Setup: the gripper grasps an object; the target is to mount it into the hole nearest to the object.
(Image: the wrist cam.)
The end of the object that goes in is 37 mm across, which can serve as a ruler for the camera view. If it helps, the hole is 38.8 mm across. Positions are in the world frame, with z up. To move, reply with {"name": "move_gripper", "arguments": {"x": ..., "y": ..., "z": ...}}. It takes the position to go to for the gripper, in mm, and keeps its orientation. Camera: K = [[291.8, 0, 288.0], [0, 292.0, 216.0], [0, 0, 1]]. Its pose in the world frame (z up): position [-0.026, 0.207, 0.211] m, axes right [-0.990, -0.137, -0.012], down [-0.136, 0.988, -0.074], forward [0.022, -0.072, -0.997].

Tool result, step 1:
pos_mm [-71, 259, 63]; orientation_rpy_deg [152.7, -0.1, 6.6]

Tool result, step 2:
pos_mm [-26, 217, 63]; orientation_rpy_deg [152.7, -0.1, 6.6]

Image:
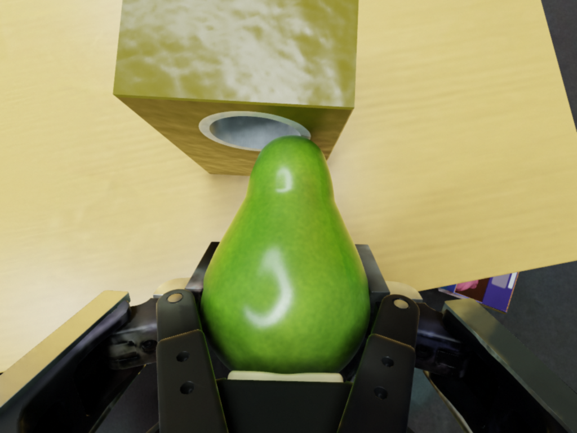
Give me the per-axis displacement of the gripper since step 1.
[45, -42, 0]

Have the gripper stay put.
{"name": "move_gripper", "arguments": {"x": -26, "y": 217, "z": 63}}
